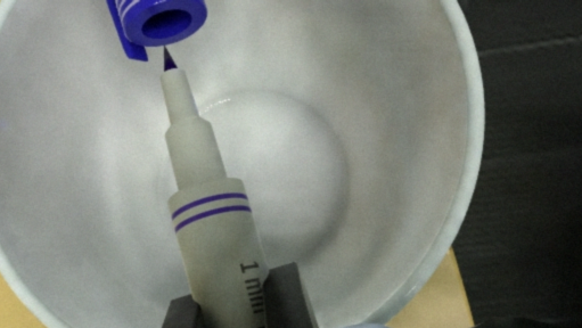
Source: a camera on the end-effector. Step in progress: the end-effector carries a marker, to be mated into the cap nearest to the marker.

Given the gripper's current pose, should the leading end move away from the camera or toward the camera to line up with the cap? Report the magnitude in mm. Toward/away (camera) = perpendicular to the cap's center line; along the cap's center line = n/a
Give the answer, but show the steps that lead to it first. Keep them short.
Leading end at [163, 43], cap at [166, 24]
Gap along the axis ≈ 2.8 mm
Pushed straight in, it lands at [159, 31]
Its miss has a component of 4.3 px away from the camera
Scale that way ≈ 2.37 px/mm
Offset = 4.3 / 2.37 = 1.8 mm
Answer: Toward, 1.8 mm
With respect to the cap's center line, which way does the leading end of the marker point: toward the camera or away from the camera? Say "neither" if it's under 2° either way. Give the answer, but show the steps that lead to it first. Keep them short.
If it were straight, the marker would be seen about 63° from end-on
It's seen about 57° from end-on
Its rear end leans 63 - 57 = 6° toward the camera, so its leading end points away from the camera
Answer: Away
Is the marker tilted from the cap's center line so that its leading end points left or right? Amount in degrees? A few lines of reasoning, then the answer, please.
Leading end at [163, 43]
50 mm back along its center line: [225, 264]
If it were straight, that would be at [231, 265]
The difference has a component of 4.9 px left
At about 4.97 px/mm, that's 4.9 / 4.97 = 1.0 mm
Its rear end leans asin(1.0 / 50) = 1° that way, so its leading end points right
Answer: Right, 1°
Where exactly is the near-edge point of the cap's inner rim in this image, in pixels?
[163, 11]
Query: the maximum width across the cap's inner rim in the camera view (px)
52 px
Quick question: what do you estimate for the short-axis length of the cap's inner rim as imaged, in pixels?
26 px
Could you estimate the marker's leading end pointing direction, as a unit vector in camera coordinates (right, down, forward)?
[-0.27, -0.94, 0.20]
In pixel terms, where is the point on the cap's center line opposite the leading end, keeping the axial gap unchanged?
[170, 36]
